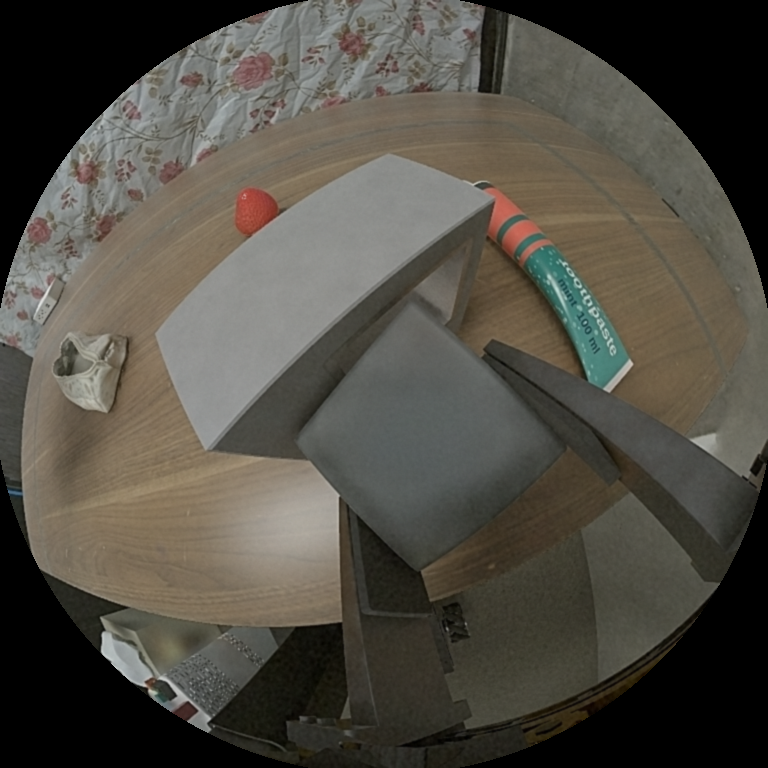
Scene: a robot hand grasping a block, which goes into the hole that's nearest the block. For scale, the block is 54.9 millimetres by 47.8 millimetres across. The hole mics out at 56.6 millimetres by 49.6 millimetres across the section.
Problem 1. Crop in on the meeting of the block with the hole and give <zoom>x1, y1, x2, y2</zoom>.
<zoom>140, 190, 570, 620</zoom>
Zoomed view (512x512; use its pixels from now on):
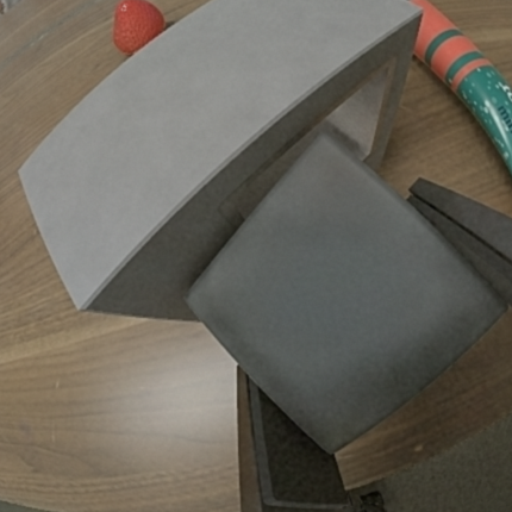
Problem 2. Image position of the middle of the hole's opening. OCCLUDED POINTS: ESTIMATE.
[321, 169]
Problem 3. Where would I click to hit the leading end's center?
[280, 224]
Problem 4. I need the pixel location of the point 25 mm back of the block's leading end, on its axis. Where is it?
[340, 284]
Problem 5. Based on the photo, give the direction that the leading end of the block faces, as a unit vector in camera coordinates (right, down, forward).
[-0.69, -0.68, 0.25]
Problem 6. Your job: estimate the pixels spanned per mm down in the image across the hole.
3.2
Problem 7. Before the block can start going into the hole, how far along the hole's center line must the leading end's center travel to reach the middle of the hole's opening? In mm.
2.7 mm
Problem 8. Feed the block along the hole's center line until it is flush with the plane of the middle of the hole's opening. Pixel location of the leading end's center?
[274, 218]
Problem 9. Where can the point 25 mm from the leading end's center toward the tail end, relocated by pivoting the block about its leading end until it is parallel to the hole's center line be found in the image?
[341, 282]
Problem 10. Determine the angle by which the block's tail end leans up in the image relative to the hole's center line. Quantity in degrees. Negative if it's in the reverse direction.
-1
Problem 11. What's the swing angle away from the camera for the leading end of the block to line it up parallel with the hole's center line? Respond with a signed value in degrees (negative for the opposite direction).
1
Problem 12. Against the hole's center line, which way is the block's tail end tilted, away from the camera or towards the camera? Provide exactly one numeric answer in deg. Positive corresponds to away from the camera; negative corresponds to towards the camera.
1
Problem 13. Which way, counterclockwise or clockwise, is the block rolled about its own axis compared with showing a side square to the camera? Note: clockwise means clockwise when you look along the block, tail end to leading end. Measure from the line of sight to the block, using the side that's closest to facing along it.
counterclockwise
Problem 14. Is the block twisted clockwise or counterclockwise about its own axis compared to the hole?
counterclockwise
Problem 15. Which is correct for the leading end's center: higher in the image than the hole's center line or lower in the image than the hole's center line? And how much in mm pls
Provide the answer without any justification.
20.8 mm lower
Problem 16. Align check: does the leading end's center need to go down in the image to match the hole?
no
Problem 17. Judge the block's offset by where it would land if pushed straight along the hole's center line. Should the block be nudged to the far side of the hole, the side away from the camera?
Yes
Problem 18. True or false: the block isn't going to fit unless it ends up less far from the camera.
False
